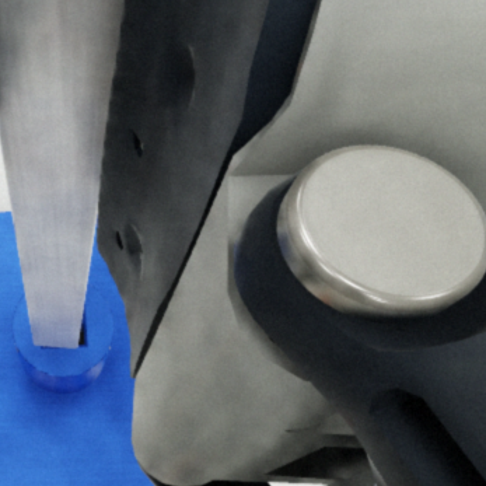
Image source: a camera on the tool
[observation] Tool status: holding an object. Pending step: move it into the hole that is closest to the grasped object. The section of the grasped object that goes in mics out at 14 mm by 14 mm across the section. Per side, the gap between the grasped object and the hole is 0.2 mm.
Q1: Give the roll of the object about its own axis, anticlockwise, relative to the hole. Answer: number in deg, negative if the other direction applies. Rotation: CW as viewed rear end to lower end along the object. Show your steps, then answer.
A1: Across its lower end, its midline runs from [35, 324] to [79, 327]
Matched to the hole, that would run from [35, 326] to [79, 324]
So it's rolled about 7° clockwise
Answer: -7

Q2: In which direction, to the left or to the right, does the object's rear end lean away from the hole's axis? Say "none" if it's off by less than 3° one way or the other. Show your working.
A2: Lower end at [57, 325]
50 mm back along its center line: [57, 272]
If it were straight, that would be at [56, 272]
The difference has a component of 0.5 px to the right
At about 4.18 px/mm, that's 0.5 / 4.18 = 0.1 mm
Its rear end leans asin(0.1 / 50) = 0° that way
Answer: none

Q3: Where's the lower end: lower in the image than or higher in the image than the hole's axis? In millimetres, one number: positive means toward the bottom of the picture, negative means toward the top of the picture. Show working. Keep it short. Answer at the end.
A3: Lower end at [57, 325], hole at [63, 325]
Gap along the axis ≈ 18.2 mm
Pushed straight in, it lands at [57, 339]
Its miss has a component of 14.1 px toward the bottom of the picture
Scale that way ≈ 2.79 px/mm
Offset = 14.1 / 2.79 = 5.1 mm
Answer: 5.1

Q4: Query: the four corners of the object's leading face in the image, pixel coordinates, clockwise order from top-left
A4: [37, 303], [80, 306], [77, 349], [33, 345]

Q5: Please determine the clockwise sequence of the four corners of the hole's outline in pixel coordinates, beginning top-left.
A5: [40, 305], [83, 303], [86, 345], [42, 347]

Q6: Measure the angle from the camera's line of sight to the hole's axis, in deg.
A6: 15°
